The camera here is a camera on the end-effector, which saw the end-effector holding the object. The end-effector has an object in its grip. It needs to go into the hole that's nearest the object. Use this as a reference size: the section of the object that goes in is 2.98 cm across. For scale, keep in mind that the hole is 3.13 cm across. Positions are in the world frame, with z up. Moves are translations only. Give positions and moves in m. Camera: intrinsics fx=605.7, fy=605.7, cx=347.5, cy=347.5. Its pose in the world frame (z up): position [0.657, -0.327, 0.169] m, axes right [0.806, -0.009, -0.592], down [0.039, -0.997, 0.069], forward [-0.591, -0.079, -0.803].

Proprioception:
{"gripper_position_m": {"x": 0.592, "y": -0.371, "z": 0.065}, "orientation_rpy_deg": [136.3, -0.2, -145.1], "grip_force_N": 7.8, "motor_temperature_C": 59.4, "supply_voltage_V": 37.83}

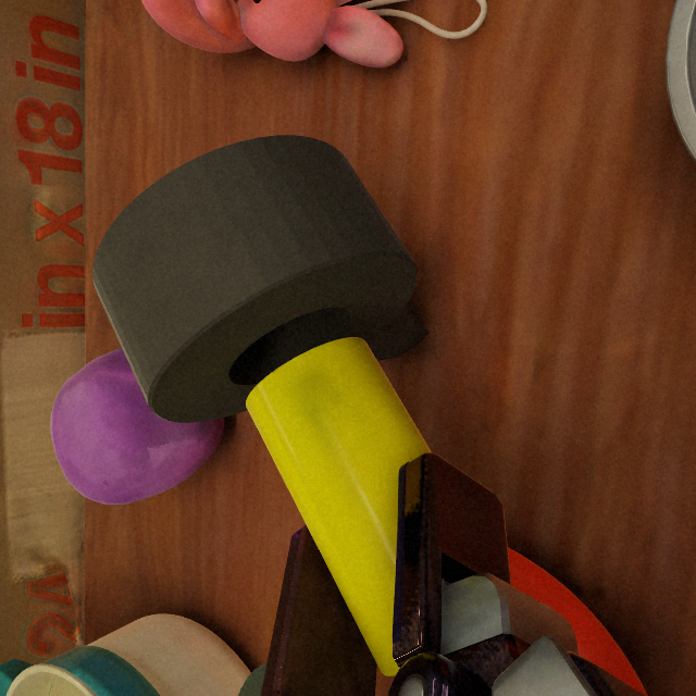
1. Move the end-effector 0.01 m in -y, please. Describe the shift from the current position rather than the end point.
{"x": 0.000, "y": -0.010, "z": 0.000}
